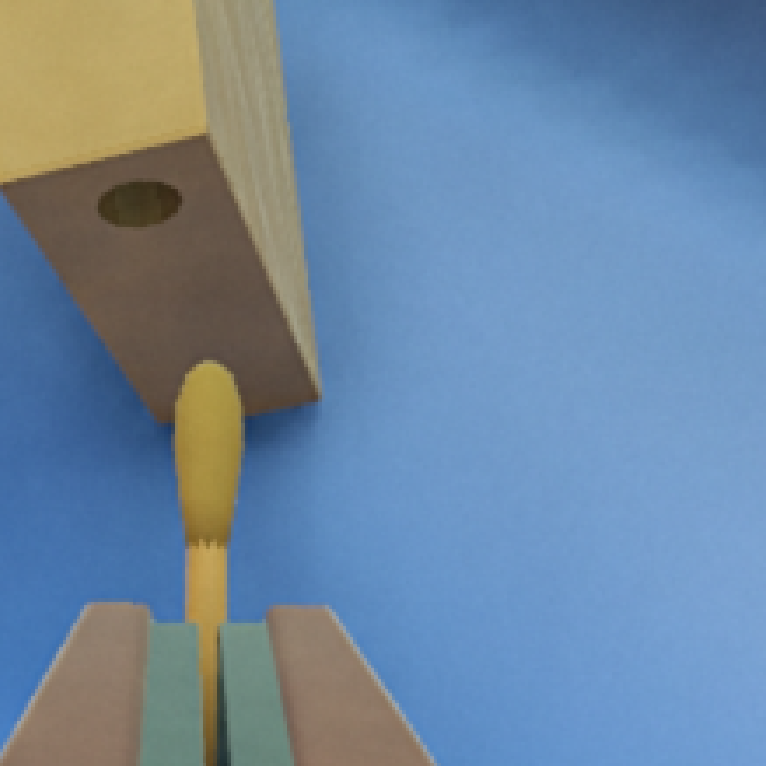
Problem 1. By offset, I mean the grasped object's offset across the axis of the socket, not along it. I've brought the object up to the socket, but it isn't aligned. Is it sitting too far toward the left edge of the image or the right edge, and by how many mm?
The right edge, 3.6 mm

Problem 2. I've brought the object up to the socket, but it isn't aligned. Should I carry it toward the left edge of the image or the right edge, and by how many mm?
The left edge, 3.6 mm

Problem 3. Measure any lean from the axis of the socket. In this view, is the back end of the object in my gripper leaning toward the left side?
Yes

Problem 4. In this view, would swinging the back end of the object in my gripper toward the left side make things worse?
Yes

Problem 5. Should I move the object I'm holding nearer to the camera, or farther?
I should move it farther.
